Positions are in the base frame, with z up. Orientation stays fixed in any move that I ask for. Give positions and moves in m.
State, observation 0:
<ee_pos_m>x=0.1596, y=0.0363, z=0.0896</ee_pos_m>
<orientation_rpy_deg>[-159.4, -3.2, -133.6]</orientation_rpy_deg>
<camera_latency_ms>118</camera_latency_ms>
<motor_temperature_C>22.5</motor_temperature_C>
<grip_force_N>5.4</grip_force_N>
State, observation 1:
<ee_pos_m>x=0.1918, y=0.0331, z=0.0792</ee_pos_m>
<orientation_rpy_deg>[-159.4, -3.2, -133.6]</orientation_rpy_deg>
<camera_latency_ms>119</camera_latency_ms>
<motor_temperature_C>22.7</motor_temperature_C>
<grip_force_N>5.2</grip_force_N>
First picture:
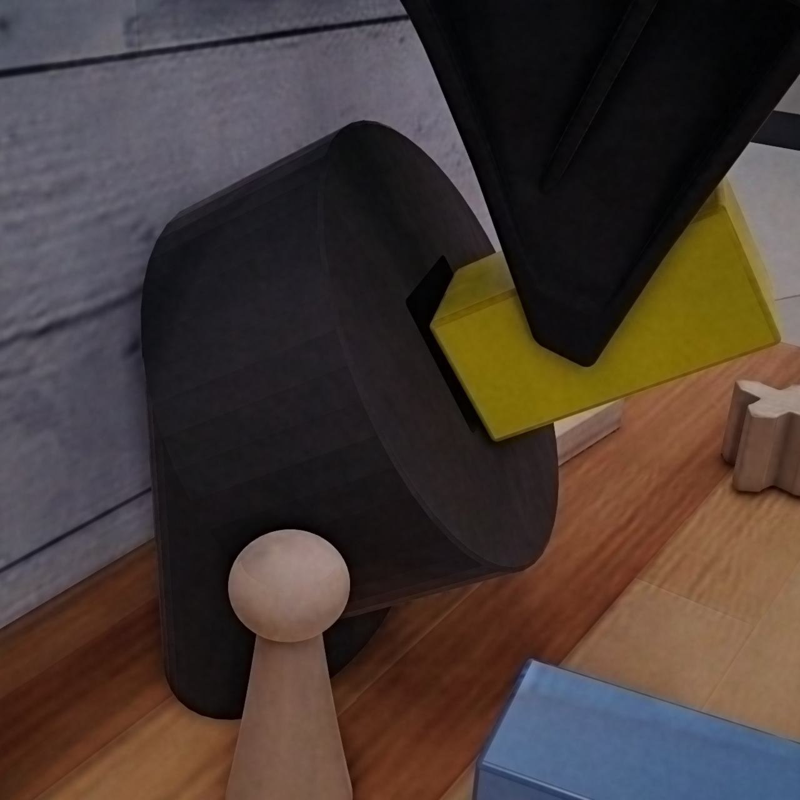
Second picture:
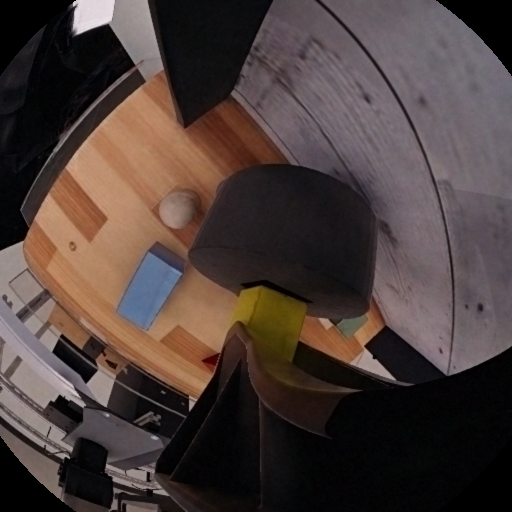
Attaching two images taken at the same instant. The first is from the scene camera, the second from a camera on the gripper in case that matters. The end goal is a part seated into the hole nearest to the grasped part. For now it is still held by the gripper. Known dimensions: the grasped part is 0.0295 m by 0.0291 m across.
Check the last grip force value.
5.2 N
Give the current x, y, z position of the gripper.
x=0.1918, y=0.0331, z=0.0792
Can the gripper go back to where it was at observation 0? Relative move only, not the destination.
x=-0.0322, y=0.0032, z=0.0104
